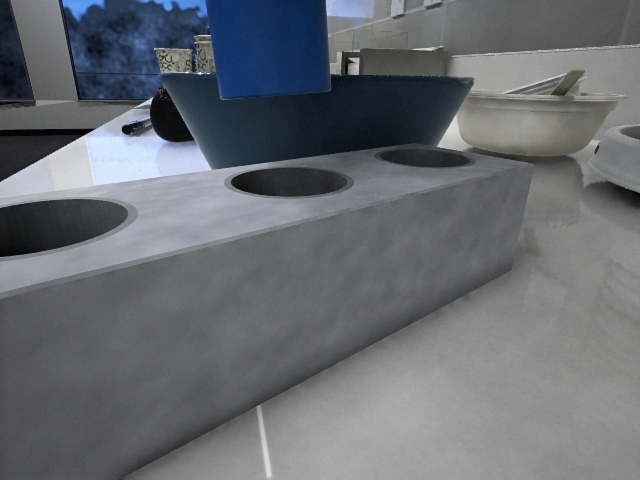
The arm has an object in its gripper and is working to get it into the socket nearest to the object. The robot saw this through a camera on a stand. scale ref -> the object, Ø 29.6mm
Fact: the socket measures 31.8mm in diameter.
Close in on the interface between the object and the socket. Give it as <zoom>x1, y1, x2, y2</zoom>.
<zoom>190, 0, 440, 250</zoom>
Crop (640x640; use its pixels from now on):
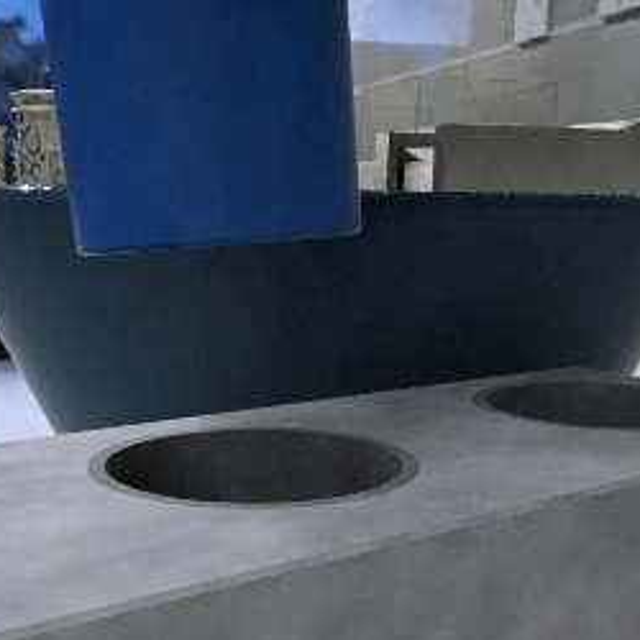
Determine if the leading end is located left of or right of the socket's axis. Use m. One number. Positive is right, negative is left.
-0.0032
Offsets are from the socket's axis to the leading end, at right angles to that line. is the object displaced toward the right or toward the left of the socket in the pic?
toward the left
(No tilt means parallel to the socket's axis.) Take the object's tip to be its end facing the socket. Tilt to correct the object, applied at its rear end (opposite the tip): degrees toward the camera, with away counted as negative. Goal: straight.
3°
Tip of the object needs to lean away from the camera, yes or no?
Yes
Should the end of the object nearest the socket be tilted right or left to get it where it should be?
left
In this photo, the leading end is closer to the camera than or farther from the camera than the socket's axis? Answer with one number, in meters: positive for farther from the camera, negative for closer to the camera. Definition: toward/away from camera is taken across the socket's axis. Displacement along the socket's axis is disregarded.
0.0061
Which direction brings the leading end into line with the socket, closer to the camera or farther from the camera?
closer
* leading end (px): x=221, y=244
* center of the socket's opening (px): x=254, y=461
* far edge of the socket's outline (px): x=252, y=429
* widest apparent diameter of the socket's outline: 298 px
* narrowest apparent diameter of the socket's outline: 73 px
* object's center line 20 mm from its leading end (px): x=198, y=29
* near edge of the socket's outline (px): x=257, y=503
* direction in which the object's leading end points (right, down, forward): [0.08, 0.93, 0.35]
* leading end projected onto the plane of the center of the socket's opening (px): x=225, y=448
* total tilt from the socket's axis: 6 deg
